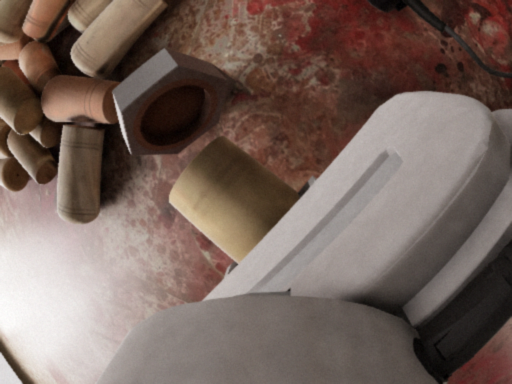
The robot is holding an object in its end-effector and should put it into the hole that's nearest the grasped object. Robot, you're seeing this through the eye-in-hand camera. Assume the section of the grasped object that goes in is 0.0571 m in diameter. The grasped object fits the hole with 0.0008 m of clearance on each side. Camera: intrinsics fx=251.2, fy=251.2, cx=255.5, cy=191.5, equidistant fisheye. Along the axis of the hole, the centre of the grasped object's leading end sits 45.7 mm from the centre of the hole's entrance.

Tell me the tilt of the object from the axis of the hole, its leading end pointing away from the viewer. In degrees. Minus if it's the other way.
-17
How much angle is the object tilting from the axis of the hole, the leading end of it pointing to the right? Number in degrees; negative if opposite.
-17
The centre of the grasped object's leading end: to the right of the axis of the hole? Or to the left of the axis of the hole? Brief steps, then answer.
Leading end at (196, 169), hole at (177, 117)
Gap along the axis ≈ 45.7 mm
Pushed straight in, it lands at (169, 123)
Its miss has a component of 9.7 px to the left
Scale that way ≈ 1.35 px/mm
Offset = 9.7 / 1.35 = 7.2 mm
Answer: Left
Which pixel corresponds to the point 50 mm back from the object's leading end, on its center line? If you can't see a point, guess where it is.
(255, 218)
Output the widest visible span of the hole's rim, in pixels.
79 px
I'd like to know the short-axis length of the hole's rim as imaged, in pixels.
50 px
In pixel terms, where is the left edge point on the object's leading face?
(169, 202)
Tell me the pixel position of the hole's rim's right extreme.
(210, 97)
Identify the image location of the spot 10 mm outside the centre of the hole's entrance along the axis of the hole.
(182, 126)
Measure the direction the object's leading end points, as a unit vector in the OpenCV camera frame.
[-0.77, -0.64, -0.05]
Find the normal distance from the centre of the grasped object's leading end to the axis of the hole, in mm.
7.2 mm
